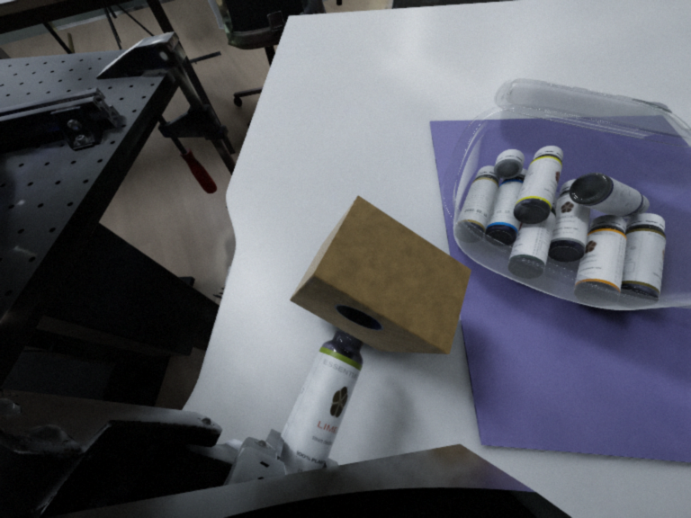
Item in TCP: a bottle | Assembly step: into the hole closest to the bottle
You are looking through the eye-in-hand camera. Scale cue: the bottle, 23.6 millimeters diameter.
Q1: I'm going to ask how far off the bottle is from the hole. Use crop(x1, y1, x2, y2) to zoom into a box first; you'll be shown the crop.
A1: crop(250, 230, 520, 500)
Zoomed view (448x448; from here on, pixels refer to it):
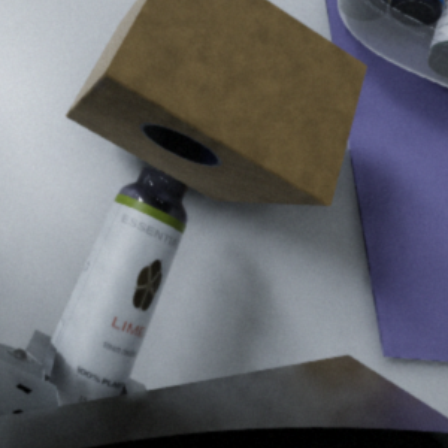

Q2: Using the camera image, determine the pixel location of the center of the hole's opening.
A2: [179, 145]

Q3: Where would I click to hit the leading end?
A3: [164, 178]

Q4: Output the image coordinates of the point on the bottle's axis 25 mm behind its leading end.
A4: [132, 256]

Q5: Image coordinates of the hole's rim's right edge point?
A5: [217, 163]

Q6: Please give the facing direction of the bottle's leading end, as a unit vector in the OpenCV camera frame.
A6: [0.40, -0.82, 0.41]

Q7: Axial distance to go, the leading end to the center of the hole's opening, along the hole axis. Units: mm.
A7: 11.2 mm

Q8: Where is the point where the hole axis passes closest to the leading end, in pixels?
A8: [165, 177]

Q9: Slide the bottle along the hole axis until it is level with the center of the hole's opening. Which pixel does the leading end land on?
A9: [178, 146]
